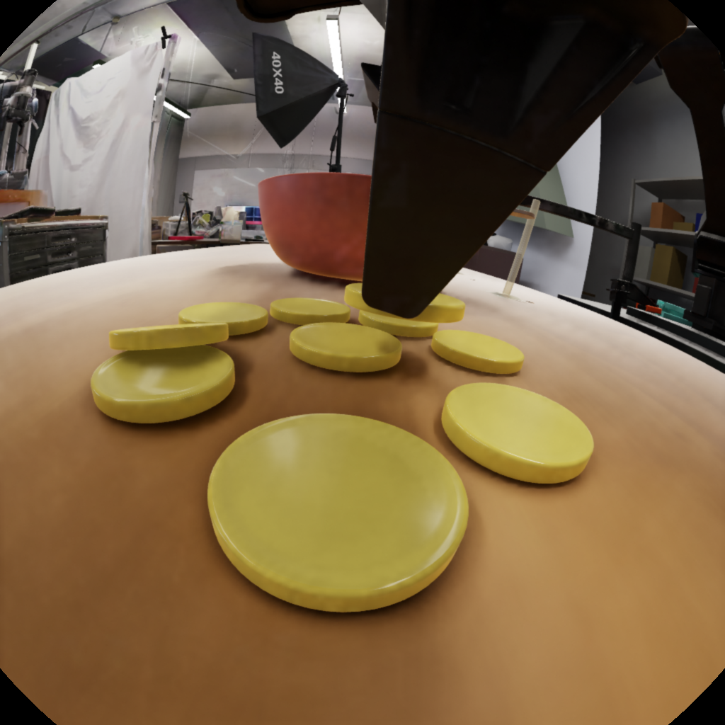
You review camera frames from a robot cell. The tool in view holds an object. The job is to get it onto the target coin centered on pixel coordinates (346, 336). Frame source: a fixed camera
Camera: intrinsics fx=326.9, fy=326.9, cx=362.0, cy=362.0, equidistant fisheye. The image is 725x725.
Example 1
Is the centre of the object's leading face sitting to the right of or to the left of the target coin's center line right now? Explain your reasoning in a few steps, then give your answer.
Lower end at (403, 307), target coin at (346, 336)
Gap along the axis ≈ 9.7 mm
Pushed straight on, it lands at (397, 346)
Its miss has a component of 52.1 px to the right
Scale that way ≈ 4.04 px/mm
Offset = 52.1 / 4.04 = 12.9 mm
Answer: right
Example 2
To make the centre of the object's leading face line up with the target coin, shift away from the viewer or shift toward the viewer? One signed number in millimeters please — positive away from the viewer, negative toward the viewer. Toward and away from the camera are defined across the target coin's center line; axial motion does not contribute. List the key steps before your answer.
Lower end at (403, 307), target coin at (346, 336)
Gap along the axis ≈ 9.7 mm
Pushed straight on, it lands at (397, 346)
Its miss has a component of 2.9 px toward the viewer
Scale that way ≈ 1.18 px/mm
Offset = 2.9 / 1.18 = 2.5 mm
Answer: +2.5
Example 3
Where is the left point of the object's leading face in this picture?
(344, 300)
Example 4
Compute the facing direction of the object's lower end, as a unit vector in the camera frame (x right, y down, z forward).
[-0.12, 0.93, 0.34]
